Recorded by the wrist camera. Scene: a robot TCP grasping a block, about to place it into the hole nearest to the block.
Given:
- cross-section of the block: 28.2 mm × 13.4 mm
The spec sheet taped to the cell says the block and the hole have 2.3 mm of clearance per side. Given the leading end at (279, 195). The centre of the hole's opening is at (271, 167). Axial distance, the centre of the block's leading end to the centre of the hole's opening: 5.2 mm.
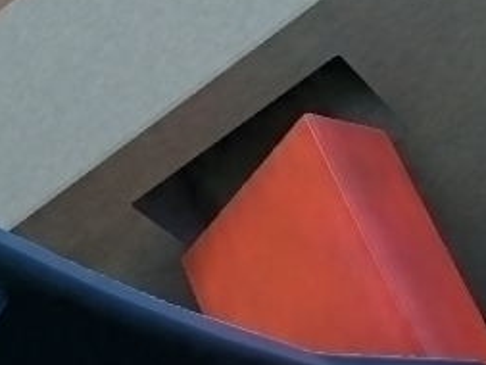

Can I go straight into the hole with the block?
No. Tilt the block's back end 3.9° left and 9.0° closer to the camera, pivoting on its leading end. Roll it 20.6° clockwise, as seen from its back end. Then push it straight in.
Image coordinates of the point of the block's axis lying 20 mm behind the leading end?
(339, 325)
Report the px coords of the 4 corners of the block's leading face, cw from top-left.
(305, 109), (385, 128), (258, 267), (178, 259)
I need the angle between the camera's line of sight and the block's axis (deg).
57.1°
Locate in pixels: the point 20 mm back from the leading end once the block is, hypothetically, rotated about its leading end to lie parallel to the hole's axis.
(324, 316)
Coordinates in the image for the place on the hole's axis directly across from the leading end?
(282, 195)
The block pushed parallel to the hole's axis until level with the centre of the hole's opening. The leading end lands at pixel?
(269, 166)
